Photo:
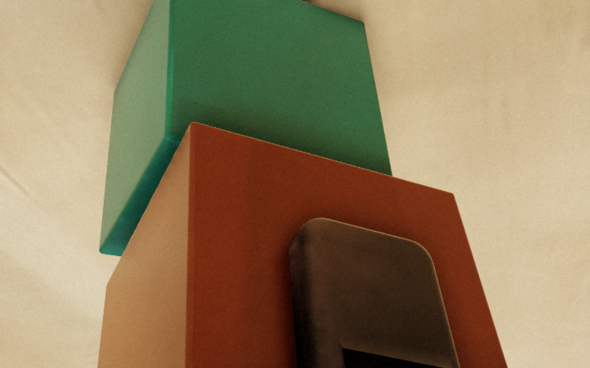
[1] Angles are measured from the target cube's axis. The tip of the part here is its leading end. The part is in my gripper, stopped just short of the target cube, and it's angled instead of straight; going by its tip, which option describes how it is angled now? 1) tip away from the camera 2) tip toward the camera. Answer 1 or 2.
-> 1
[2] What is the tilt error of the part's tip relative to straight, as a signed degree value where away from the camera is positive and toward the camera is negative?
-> +7°
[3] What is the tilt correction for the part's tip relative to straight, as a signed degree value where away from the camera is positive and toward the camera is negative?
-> -7°
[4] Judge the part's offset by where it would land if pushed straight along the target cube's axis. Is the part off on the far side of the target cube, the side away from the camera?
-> No
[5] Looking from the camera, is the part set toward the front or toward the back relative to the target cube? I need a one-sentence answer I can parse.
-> It is set toward the front.
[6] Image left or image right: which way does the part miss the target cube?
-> Image right
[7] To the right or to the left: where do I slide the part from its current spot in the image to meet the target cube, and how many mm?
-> To the left, 5.9 mm
